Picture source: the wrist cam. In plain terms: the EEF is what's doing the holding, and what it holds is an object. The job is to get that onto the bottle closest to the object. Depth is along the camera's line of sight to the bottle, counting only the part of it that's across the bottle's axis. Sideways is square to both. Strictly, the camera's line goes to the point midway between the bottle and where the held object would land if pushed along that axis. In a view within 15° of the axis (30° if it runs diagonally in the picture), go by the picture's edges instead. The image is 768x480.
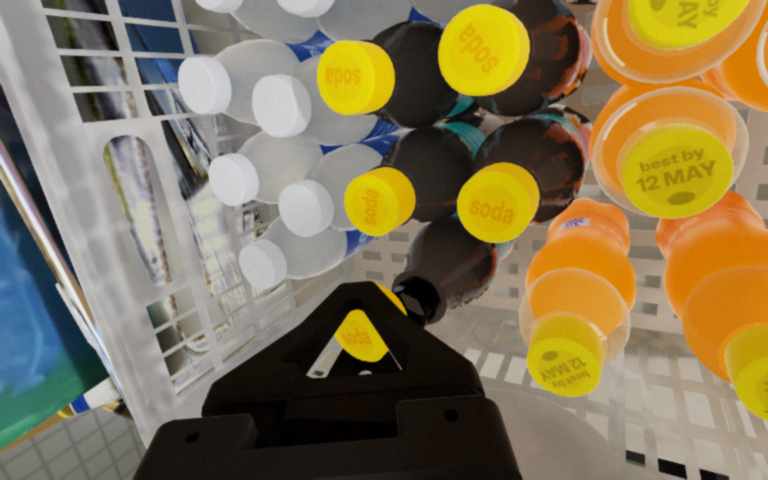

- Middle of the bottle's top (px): (405, 312)
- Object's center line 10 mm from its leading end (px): (367, 323)
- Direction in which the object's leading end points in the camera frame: [0.55, -0.44, 0.71]
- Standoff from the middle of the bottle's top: 14.1 mm
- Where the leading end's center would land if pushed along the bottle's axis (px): (395, 295)
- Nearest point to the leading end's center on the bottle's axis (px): (391, 328)
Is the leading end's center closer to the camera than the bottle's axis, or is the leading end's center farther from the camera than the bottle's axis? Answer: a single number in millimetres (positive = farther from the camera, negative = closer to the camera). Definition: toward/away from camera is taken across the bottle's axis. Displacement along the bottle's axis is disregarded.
-3.2
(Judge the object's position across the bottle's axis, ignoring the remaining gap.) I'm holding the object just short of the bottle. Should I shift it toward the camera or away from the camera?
I should shift it away from the camera.
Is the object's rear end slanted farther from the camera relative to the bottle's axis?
Yes
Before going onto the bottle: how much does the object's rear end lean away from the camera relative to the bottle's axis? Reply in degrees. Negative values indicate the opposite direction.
10
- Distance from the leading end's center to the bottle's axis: 9.4 mm
